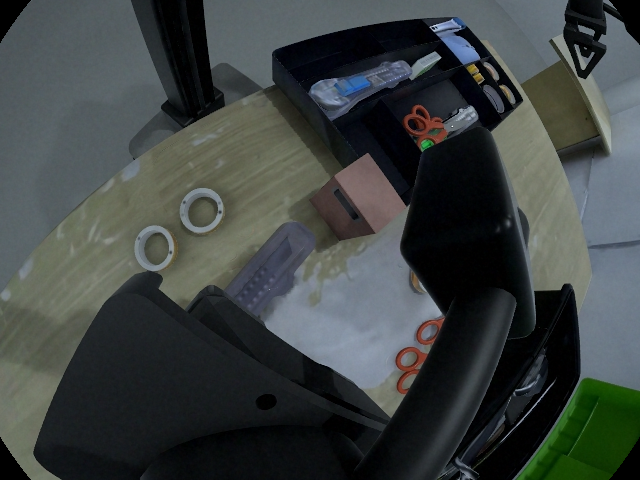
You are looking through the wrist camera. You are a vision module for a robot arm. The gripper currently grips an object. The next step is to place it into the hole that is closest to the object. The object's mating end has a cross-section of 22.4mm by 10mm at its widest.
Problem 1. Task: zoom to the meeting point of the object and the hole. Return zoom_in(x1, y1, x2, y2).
zoom_in(170, 140, 380, 350)
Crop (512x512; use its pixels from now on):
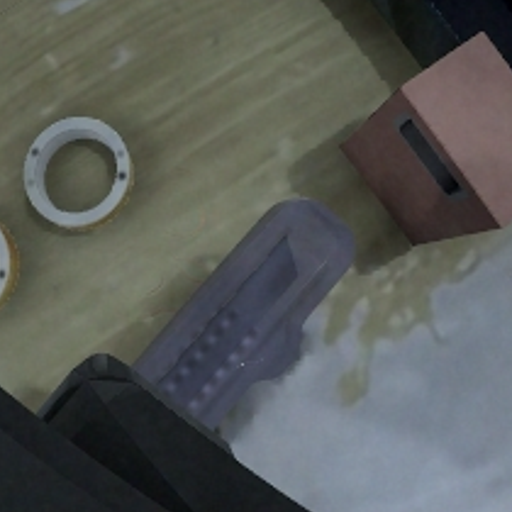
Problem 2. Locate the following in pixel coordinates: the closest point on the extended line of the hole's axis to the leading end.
(334, 231)
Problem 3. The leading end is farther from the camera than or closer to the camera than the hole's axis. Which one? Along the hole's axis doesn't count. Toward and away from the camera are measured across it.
Closer
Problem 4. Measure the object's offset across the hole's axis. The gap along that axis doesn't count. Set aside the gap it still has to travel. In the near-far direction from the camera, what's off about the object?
It's too near the camera.
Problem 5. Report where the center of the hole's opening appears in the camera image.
(429, 158)
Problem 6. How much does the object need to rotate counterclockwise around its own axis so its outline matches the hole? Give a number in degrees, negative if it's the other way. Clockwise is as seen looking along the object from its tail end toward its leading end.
+15
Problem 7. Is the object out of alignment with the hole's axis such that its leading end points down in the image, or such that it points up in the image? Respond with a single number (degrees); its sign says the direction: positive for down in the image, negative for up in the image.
-11
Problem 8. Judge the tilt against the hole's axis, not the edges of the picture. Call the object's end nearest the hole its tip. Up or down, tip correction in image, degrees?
Down 11°
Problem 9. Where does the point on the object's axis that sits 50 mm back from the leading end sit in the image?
(191, 376)
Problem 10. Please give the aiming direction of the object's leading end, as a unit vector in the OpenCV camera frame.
[0.62, -0.74, 0.25]
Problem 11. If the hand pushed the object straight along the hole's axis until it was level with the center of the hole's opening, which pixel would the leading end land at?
(428, 139)
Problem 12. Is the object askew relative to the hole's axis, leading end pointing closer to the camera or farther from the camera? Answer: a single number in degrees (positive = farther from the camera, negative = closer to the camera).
0
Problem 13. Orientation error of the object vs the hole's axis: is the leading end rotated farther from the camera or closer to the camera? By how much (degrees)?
0 degrees
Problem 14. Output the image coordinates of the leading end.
(329, 215)
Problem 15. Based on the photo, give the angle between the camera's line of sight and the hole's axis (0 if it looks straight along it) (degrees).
66 degrees
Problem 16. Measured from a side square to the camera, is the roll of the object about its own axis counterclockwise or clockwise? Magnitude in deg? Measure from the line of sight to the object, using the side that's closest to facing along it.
Clockwise, 20 degrees
